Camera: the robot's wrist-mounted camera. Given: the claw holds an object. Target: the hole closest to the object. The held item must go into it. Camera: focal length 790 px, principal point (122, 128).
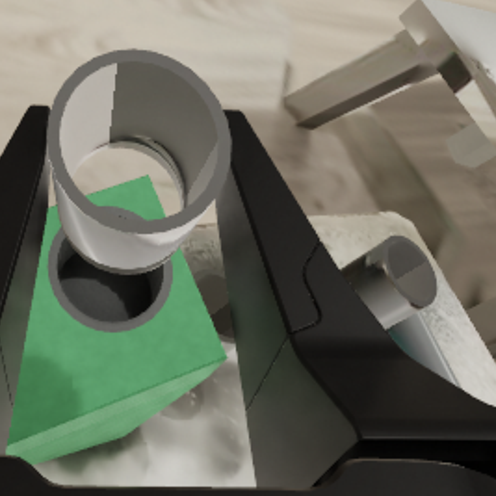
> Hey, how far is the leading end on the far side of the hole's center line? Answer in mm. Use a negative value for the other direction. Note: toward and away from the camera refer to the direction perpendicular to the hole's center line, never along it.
-11.1
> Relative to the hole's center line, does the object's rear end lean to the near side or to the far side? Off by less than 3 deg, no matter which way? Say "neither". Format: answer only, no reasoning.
near side
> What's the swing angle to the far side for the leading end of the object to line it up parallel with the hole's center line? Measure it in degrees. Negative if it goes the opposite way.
-10
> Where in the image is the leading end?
(123, 205)
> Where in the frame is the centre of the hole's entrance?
(109, 266)
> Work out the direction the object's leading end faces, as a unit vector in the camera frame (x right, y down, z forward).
[-0.05, 0.30, 0.95]
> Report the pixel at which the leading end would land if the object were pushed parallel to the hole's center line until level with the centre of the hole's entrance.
(100, 296)
